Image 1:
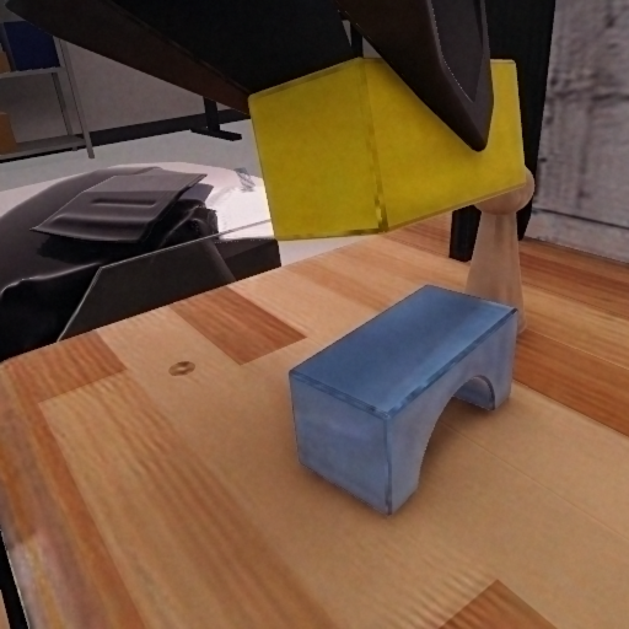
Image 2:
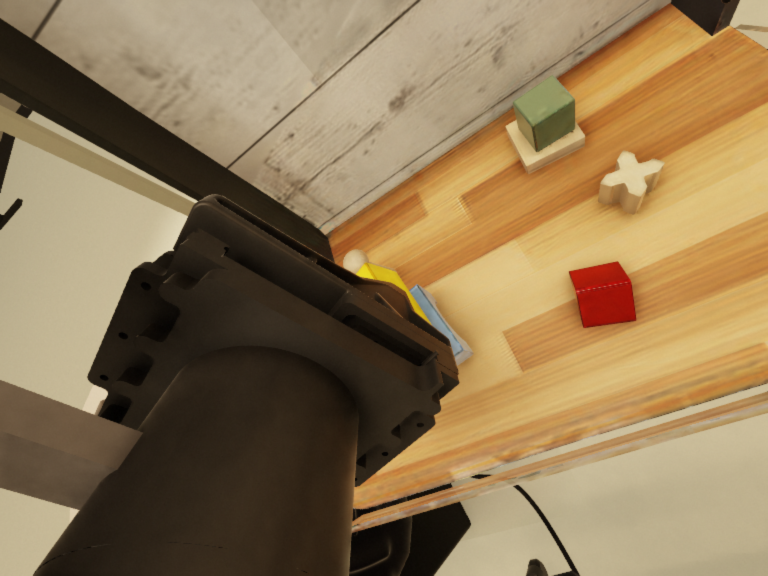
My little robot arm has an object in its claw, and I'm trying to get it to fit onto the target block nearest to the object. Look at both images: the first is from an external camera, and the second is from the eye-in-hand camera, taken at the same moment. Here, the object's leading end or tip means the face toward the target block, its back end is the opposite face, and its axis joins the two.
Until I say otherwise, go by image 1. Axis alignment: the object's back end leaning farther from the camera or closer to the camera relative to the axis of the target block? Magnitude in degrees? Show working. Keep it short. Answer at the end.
If it were straight, the object would be seen about 73° from end-on
It's seen about 84° from end-on
Its back end leans 84 - 73 = 11° farther from the camera, so its leading end points closer to the camera
Answer: farther, 11°
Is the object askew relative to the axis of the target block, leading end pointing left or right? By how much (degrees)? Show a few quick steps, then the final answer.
Leading end at [410, 212]
20 mm back along its center line: [398, 120]
If it were straight, that would be at [410, 120]
The difference has a component of 12.5 px left
At about 4.72 px/mm, that's 12.5 / 4.72 = 2.6 mm
Its back end leans asin(2.6 / 20) = 7° that way, so its leading end points right
Answer: right, 7°
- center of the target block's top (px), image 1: [411, 336]
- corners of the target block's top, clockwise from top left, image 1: [284, 370], [426, 281], [522, 306], [388, 418]
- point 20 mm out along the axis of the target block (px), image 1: [411, 263]
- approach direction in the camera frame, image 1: [0.08, 0.89, 0.46]
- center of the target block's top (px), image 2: [422, 327]
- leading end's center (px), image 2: [403, 319]
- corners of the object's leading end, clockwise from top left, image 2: [396, 271], [444, 342], [411, 372], [371, 300]
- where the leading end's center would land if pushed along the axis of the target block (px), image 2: [423, 327]
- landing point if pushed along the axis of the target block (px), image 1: [411, 337]
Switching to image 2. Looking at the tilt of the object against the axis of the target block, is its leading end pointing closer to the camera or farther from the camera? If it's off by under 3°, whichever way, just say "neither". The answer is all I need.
closer
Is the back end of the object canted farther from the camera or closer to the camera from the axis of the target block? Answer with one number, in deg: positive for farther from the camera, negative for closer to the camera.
+12
